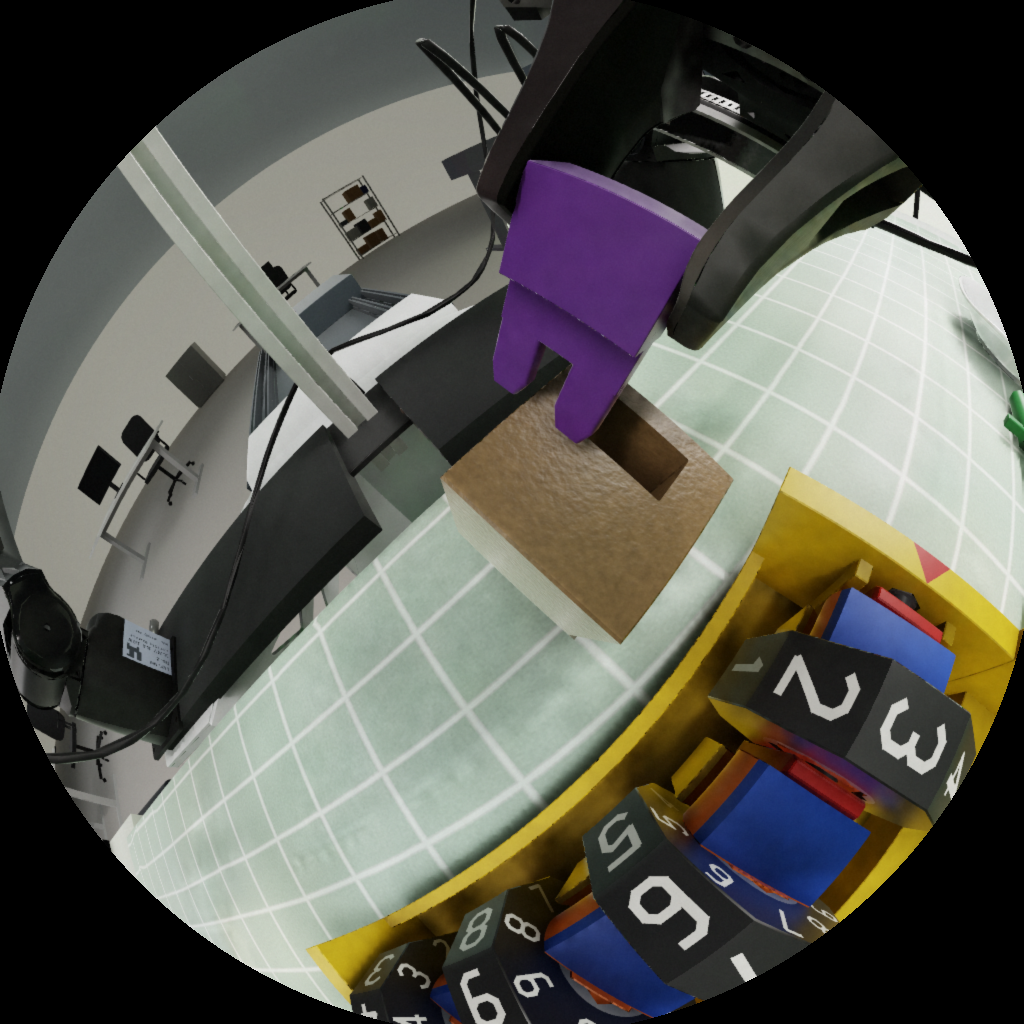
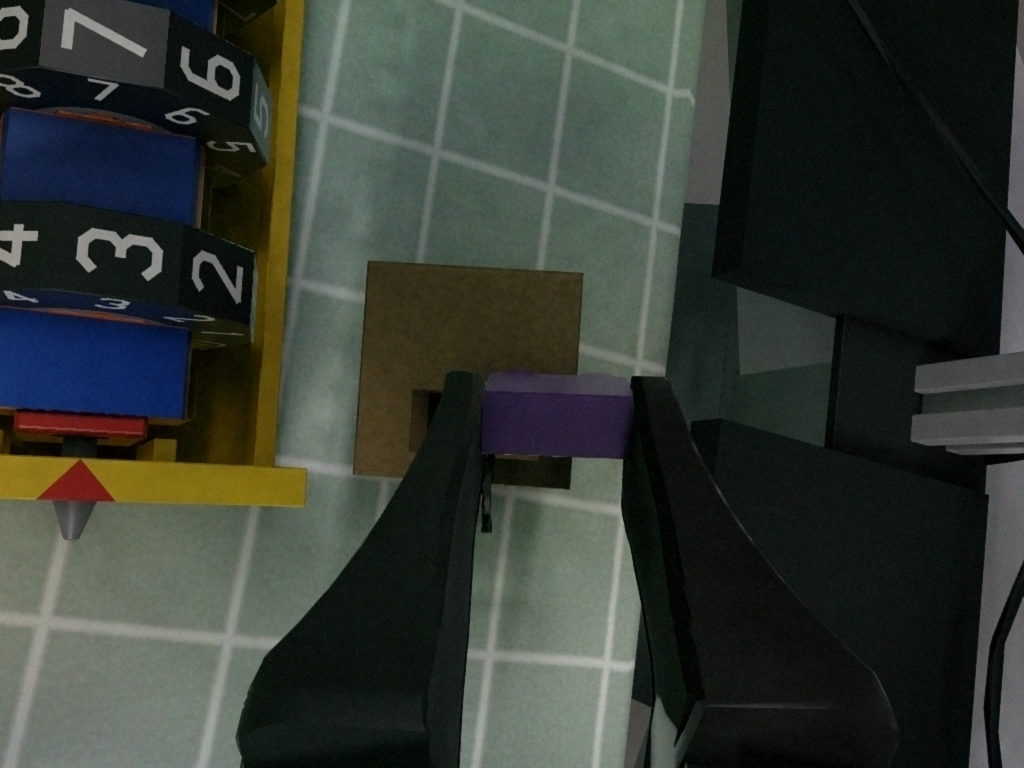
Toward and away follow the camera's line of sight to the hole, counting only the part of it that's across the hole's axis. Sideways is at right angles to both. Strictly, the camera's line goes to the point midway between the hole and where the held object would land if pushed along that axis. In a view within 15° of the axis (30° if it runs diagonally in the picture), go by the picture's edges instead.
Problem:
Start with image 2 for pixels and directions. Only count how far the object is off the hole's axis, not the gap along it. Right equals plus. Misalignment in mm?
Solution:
18.3 mm
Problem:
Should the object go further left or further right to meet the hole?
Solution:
left
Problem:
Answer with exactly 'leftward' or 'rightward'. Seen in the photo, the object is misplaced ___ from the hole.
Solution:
rightward
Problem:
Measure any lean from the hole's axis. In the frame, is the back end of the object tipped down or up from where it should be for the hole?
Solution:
down
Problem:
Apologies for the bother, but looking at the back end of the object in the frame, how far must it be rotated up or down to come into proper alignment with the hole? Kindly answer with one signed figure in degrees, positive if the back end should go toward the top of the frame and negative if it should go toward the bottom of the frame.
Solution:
+12°
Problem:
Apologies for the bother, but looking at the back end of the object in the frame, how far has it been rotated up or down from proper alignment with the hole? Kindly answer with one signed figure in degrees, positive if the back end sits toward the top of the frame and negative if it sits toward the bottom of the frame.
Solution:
-12°
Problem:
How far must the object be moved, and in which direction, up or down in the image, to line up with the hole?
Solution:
9.9 mm down
